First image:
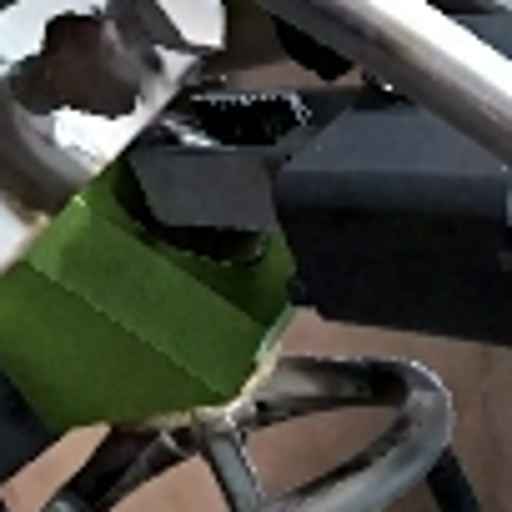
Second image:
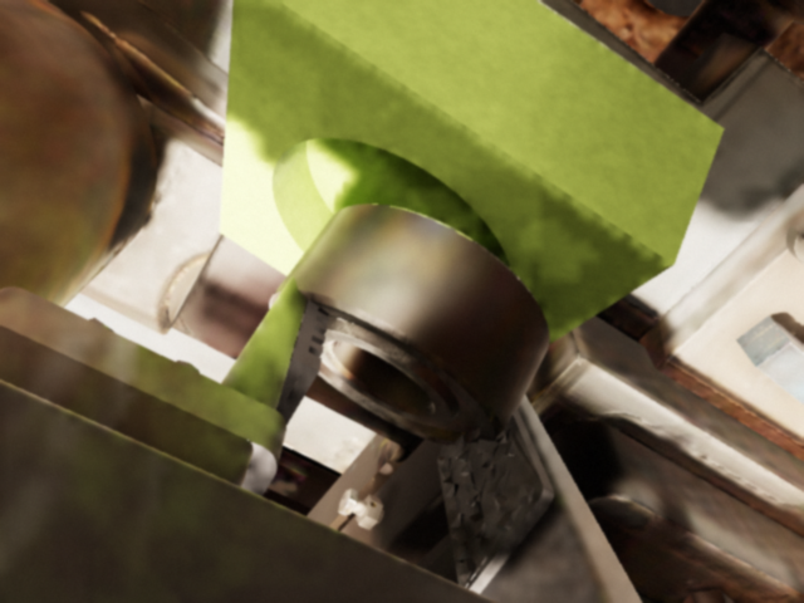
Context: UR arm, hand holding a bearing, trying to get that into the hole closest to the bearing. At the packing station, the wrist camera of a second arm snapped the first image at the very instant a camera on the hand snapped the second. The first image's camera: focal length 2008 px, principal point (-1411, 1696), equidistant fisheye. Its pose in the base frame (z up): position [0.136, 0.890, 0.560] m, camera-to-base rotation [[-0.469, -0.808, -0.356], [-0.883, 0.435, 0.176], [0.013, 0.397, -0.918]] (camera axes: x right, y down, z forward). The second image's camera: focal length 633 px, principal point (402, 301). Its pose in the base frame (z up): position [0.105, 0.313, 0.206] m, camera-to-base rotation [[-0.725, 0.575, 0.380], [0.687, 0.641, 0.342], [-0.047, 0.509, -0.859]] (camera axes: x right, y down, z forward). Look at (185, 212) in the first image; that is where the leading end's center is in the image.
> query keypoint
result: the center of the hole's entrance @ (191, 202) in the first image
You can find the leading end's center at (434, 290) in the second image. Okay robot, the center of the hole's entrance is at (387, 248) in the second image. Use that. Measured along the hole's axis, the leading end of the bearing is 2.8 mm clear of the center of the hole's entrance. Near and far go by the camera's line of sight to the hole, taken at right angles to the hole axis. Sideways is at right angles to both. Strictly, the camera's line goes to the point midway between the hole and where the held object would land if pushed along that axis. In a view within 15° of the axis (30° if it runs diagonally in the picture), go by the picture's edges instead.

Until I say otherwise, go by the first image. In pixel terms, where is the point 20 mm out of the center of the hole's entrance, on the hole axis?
(210, 156)

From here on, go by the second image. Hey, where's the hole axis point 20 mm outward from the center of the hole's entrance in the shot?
(336, 323)

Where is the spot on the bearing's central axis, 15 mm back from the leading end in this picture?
(397, 350)

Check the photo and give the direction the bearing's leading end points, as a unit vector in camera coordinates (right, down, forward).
[0.50, -0.77, 0.40]

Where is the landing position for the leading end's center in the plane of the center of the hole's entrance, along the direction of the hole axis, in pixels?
(440, 279)

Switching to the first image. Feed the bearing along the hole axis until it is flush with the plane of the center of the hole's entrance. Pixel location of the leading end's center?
(182, 219)

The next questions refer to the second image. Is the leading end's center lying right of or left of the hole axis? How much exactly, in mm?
12.5 mm right

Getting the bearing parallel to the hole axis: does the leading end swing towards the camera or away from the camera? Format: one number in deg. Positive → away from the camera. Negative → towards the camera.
4

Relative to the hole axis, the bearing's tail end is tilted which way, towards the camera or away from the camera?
away

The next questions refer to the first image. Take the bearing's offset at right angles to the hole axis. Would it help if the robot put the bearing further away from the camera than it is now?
Yes

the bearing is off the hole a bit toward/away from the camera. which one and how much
toward, 12.6 mm

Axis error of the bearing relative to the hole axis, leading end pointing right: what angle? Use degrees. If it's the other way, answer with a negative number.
4

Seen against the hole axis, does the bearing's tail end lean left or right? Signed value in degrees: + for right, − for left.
-4
